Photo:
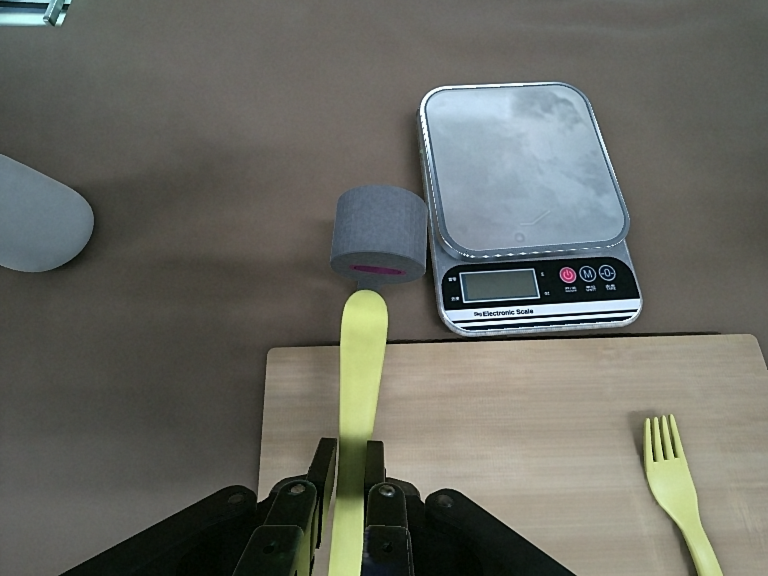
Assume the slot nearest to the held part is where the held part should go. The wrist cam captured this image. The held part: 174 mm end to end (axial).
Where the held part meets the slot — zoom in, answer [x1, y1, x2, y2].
[270, 200, 520, 450]
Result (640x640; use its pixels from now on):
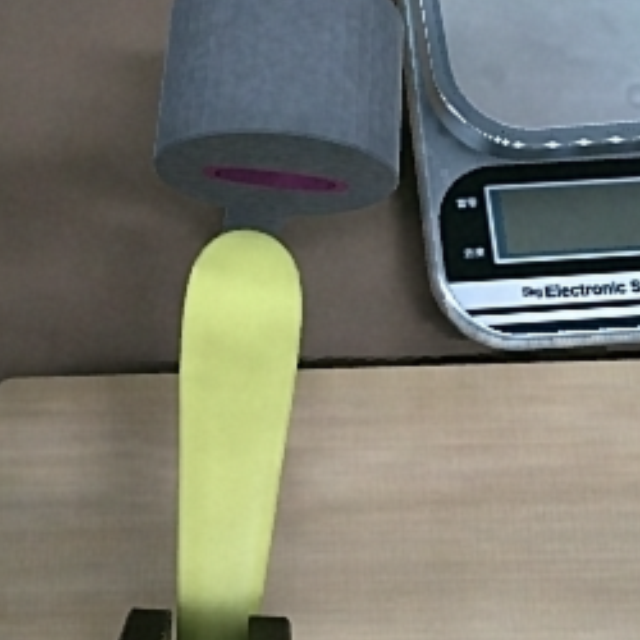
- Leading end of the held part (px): [250, 230]
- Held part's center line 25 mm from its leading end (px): [239, 353]
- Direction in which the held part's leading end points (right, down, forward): [0.07, -0.95, 0.30]
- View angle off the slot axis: 71°
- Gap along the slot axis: 12 mm
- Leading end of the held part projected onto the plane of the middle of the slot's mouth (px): [254, 175]
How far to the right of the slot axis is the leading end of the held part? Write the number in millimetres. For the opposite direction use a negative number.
-4
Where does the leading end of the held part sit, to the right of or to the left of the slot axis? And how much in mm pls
4 mm left
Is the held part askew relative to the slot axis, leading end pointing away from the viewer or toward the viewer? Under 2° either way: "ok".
ok
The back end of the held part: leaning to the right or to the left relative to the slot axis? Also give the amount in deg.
0°
